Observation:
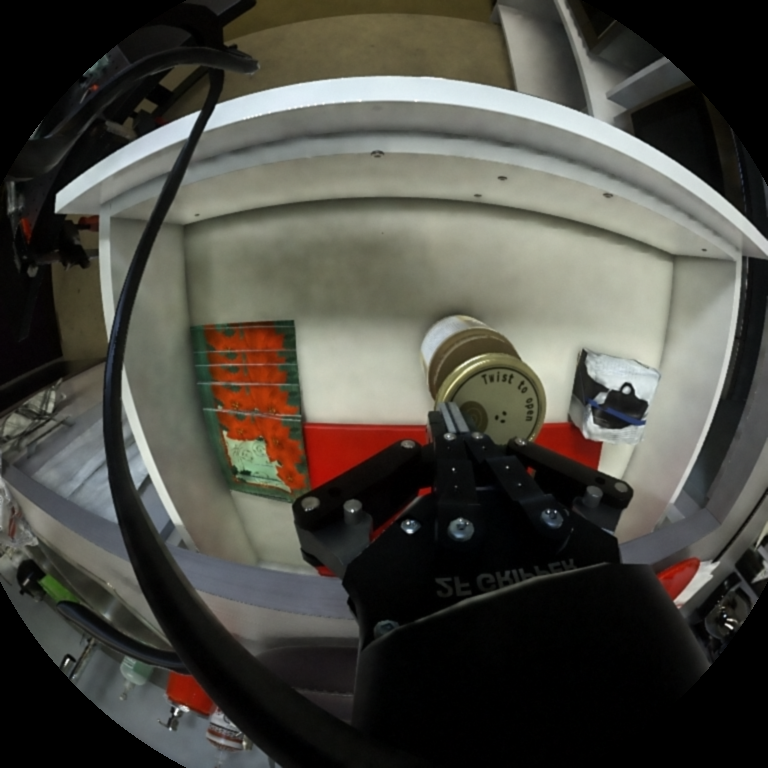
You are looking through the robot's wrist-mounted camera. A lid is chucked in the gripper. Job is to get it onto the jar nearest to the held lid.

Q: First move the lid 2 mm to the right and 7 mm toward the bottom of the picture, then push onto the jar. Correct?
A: Not yet. That move goes the wrong way. Swing the lid's rear end 5° toward the bottom of the picture, pivoting on its leading end. Shift the lid 2 mm to the right and 7 mm toward the top of the picture. Then slide it straight on.
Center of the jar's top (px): x=482, y=384
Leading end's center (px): x=490, y=411
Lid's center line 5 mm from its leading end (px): x=493, y=414
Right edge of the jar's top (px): x=525, y=385
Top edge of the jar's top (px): x=487, y=337
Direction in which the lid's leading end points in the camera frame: [0.01, -0.27, 0.96]
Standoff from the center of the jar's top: 27 mm
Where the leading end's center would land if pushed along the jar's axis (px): x=479, y=394
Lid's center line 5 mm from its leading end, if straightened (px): x=493, y=414
